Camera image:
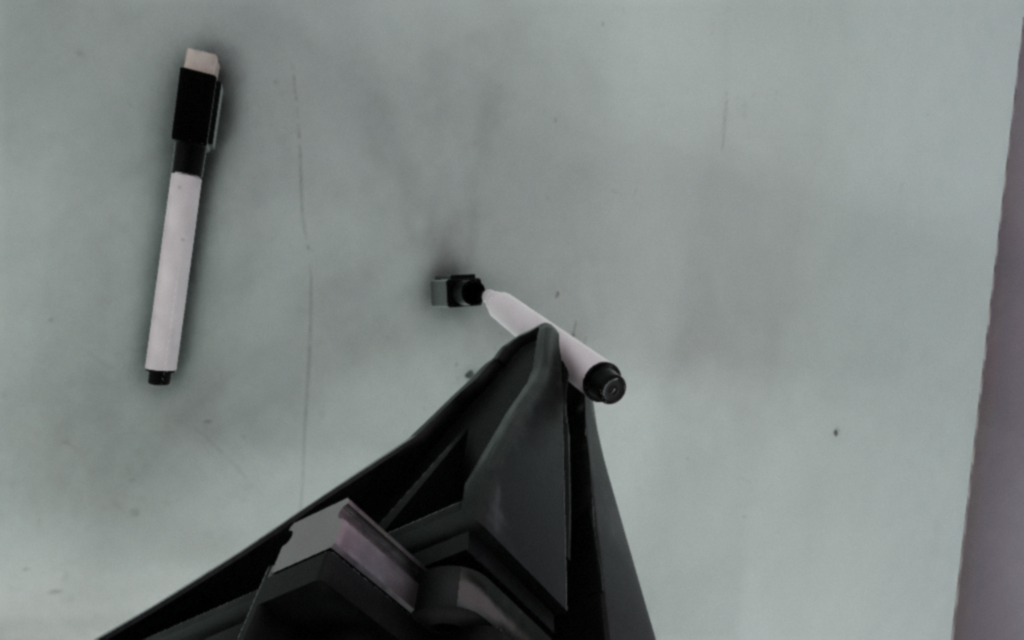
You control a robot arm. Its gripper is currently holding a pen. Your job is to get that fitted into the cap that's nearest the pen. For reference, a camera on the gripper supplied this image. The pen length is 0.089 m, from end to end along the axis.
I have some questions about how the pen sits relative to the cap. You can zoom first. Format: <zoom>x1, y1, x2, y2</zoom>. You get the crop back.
<zoom>440, 240, 540, 340</zoom>
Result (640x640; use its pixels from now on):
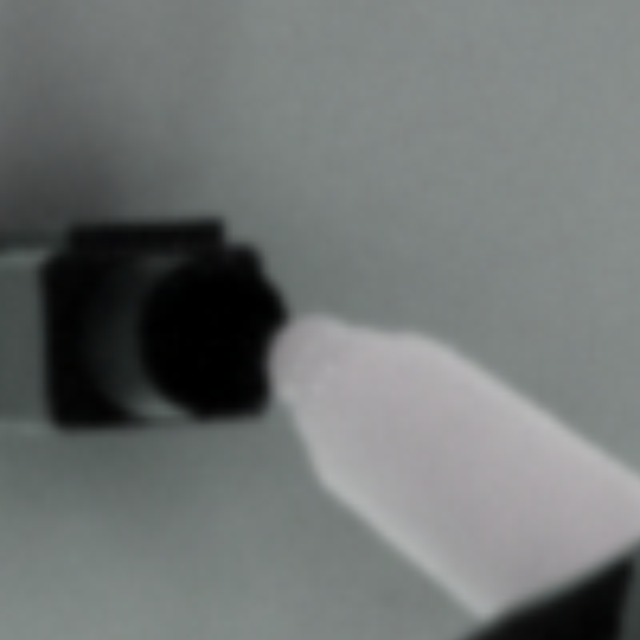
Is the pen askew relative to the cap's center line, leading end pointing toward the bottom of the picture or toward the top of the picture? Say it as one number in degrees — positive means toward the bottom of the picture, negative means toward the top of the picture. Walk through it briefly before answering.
Leading end at (280, 337)
30 mm back along its center line: (476, 485)
If it were straight, that would be at (505, 336)
The difference has a component of 149.2 px toward the bottom of the picture
At about 21.36 px/mm, that's 149.2 / 21.36 = 7.0 mm
Its tail end leans asin(7.0 / 30) = 13° that way, so its leading end points toward the top of the picture
=> -13
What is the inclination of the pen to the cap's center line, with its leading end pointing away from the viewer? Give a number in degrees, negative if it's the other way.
2
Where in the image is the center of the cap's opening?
(215, 336)
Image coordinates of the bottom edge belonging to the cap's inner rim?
(216, 403)
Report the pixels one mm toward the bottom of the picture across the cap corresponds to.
17.8
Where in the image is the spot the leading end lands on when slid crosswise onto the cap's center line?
(277, 336)
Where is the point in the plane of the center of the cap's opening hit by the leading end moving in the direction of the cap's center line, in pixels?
(218, 338)
